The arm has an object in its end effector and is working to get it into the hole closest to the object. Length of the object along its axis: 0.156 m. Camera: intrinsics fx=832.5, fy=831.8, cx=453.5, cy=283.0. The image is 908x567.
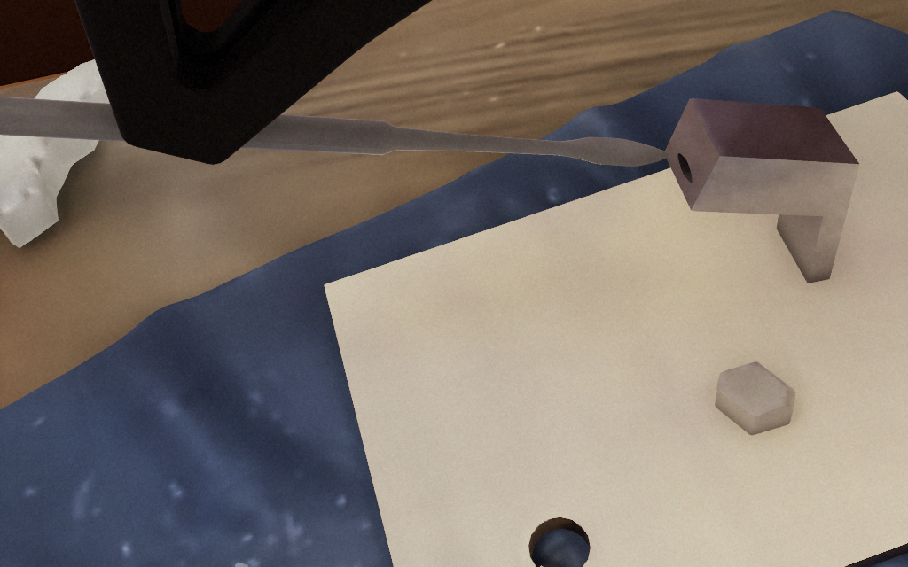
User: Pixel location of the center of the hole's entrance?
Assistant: [685, 167]
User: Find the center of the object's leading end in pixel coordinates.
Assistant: [670, 154]
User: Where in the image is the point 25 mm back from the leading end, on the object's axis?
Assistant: [534, 147]
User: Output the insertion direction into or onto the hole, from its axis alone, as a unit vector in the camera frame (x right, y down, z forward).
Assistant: [0.97, 0.02, 0.23]
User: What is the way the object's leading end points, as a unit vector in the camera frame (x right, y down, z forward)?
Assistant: [0.97, 0.01, 0.24]
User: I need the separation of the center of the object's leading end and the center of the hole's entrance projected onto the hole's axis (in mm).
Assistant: 8.0
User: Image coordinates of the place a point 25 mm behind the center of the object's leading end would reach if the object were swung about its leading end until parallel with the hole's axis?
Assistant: [533, 146]
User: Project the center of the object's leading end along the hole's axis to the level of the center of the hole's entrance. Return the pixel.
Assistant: [711, 157]
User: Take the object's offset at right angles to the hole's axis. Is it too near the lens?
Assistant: Yes
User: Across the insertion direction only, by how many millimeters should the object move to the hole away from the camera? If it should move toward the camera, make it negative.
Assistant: +9.1 mm
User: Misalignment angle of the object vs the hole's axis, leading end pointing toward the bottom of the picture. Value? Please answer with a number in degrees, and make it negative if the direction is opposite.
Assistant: 0
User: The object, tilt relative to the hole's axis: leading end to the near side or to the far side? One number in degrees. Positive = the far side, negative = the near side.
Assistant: 1
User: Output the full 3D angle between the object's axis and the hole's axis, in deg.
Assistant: 1
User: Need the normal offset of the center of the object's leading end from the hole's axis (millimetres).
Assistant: 9.4
